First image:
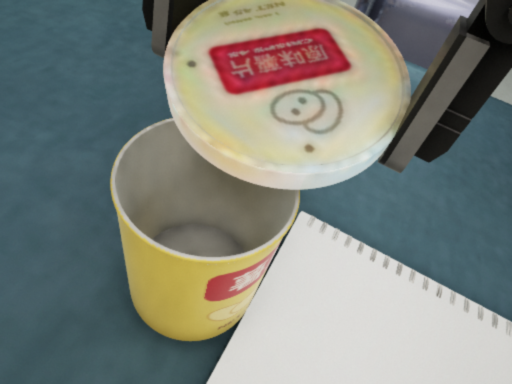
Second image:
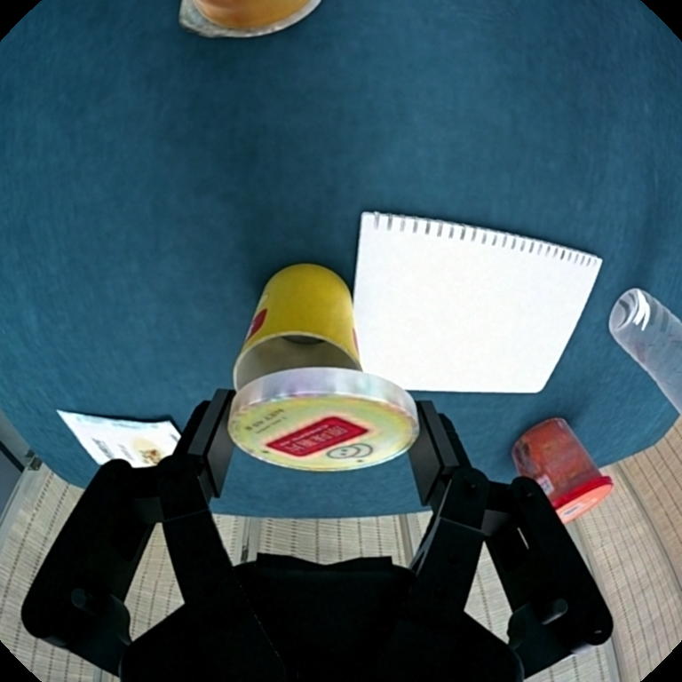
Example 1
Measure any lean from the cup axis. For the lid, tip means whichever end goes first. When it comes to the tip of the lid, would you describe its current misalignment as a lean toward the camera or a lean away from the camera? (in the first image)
Away

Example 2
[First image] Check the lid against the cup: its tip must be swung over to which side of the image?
Left

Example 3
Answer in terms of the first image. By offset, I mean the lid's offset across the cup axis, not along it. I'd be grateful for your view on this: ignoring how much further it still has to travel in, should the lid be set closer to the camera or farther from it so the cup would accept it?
closer

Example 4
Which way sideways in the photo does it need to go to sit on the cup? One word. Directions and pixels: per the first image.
left

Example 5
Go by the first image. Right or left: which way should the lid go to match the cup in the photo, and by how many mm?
Left, 16.8 mm

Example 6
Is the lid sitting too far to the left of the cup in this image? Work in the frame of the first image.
No
